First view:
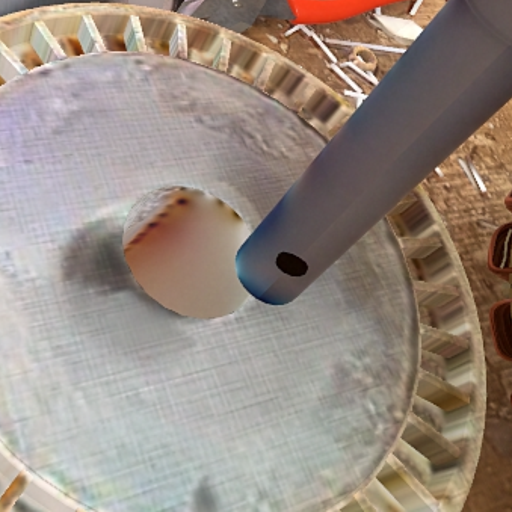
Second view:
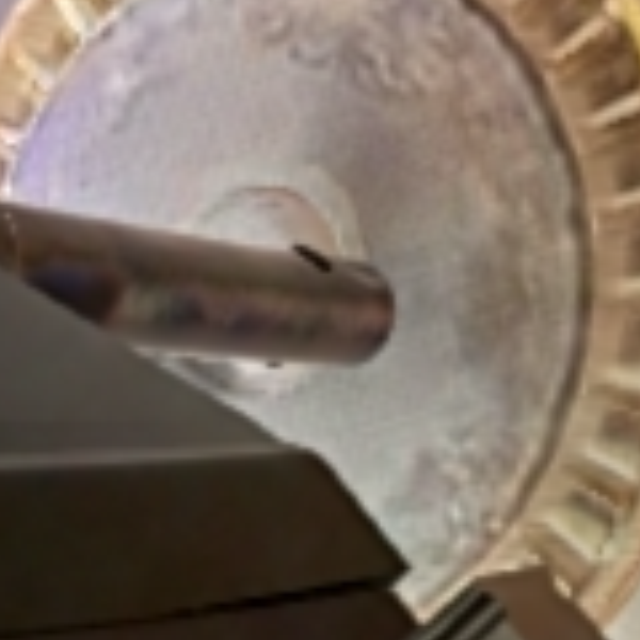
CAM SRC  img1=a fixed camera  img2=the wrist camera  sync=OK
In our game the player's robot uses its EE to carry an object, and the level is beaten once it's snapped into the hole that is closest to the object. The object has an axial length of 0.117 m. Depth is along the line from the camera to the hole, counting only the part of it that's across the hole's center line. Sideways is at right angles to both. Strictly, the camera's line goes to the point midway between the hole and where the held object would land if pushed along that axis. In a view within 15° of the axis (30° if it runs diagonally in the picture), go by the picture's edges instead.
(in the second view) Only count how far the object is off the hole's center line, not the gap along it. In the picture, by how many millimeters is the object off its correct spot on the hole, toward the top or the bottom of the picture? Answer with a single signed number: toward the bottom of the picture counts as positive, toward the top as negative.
+2.1 mm
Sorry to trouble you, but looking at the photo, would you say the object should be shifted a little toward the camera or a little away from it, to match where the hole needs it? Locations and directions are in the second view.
away
